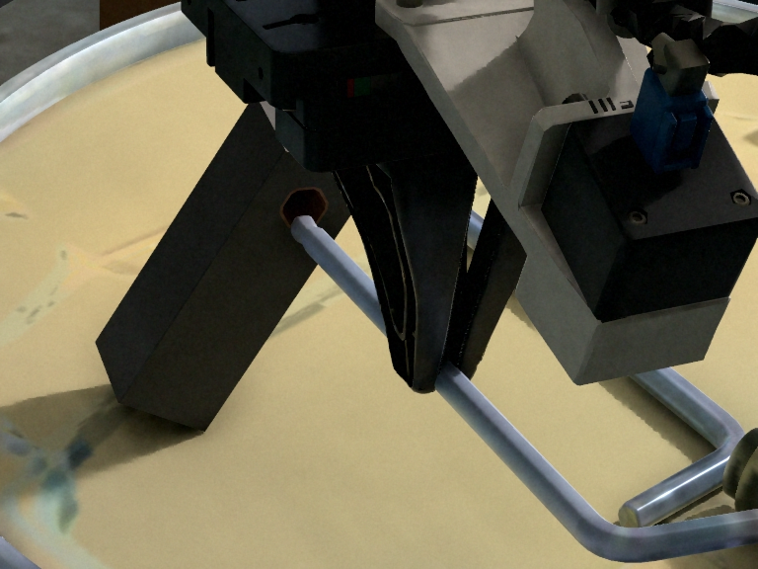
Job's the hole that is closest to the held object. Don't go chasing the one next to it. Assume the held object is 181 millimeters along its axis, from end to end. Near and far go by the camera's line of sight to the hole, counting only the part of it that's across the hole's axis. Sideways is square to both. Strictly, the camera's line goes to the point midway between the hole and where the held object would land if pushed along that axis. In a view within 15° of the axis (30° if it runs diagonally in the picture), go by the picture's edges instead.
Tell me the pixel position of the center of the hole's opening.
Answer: (304, 208)

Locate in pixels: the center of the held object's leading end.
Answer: (299, 224)

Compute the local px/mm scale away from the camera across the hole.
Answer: 3.1

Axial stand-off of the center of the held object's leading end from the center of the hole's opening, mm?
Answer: 2.5 mm

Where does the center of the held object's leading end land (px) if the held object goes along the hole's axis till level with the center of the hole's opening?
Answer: (296, 219)

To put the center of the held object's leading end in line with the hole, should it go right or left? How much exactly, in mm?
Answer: Right, 3.0 mm

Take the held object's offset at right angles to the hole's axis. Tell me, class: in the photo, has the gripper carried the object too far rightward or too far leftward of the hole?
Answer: It has carried it too far leftward.

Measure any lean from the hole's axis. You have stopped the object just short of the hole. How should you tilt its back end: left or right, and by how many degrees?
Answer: Left, 9°

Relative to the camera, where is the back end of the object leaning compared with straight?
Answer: Toward the camera

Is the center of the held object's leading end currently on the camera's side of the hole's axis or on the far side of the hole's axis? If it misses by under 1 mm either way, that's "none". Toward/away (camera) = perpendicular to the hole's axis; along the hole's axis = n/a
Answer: Far side
